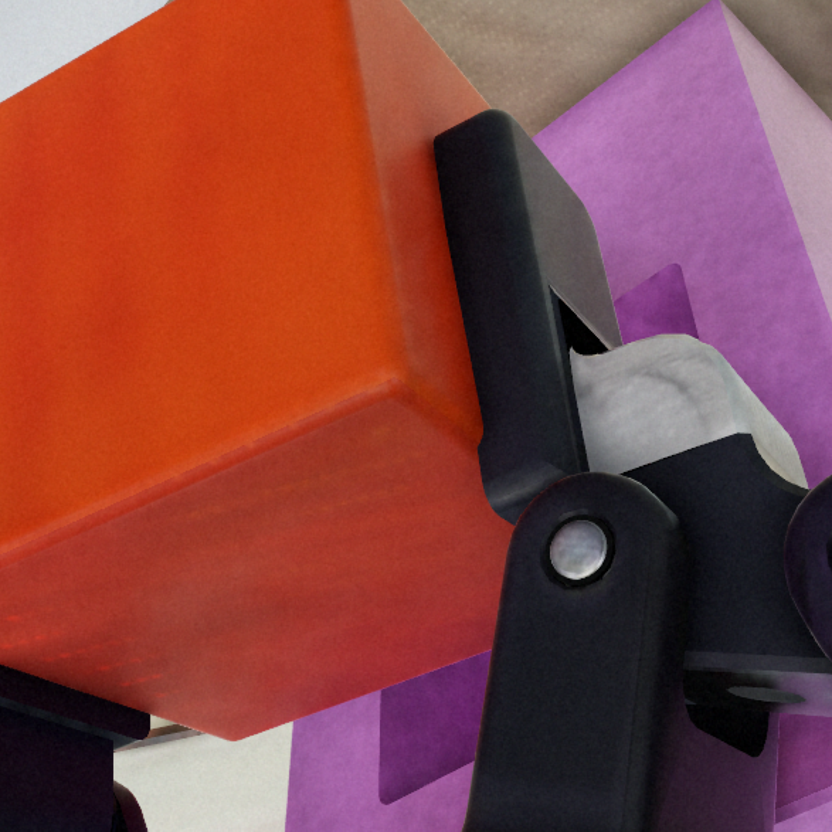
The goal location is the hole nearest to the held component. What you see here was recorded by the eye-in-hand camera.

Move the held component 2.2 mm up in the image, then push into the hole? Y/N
No. Swing the held component's tail end 19° away from the camera, pivoting on its leading end. Then make that move, and push it straight in.
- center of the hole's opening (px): [538, 518]
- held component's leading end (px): [408, 454]
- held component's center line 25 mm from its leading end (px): [278, 364]
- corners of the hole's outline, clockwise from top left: [385, 454], [681, 255], [767, 613], [378, 809]
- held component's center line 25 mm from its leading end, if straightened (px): [239, 342]
